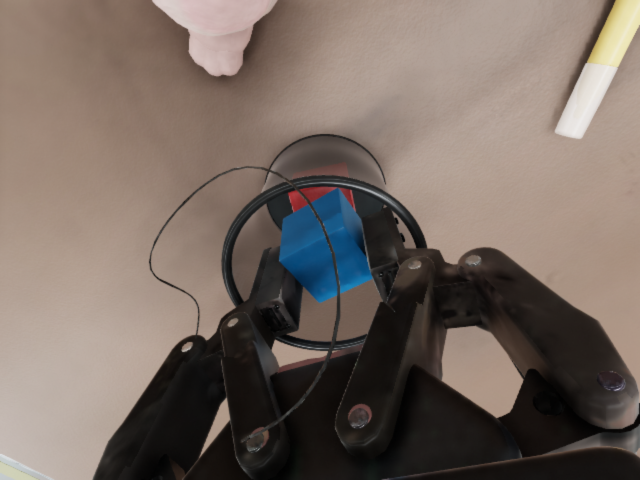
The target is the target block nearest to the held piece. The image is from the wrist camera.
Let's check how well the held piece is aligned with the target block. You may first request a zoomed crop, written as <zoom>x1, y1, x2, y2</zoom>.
<zoom>240, 130, 400, 290</zoom>
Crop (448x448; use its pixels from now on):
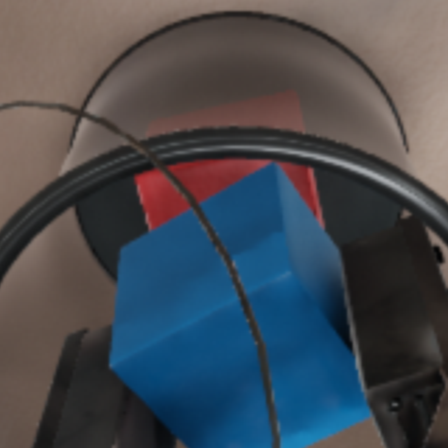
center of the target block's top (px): [236, 236]
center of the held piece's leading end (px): [244, 267]
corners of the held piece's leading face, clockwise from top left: [117, 246], [275, 156], [366, 287], [217, 362]
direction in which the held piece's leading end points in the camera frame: [-0.03, -0.61, 0.79]
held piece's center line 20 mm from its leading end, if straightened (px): [243, 319]
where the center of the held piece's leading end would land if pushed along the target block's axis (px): [244, 234]
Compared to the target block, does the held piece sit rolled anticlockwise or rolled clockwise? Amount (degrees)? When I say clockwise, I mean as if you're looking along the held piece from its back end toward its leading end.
anticlockwise, 20°
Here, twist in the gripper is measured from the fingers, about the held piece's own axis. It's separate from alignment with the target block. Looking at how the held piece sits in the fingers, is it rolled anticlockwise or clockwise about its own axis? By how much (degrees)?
anticlockwise, 11°
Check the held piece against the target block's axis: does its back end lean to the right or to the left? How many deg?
right, 3°
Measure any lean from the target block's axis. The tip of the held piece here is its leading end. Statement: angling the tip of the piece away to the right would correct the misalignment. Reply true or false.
true
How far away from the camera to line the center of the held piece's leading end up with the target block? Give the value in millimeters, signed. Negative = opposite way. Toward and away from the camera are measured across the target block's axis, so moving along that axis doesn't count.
0.4
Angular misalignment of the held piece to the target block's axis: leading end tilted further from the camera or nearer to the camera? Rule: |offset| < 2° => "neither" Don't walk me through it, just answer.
nearer
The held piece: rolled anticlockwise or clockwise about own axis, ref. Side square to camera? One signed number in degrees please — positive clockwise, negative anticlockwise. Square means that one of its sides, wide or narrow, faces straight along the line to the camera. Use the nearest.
-28
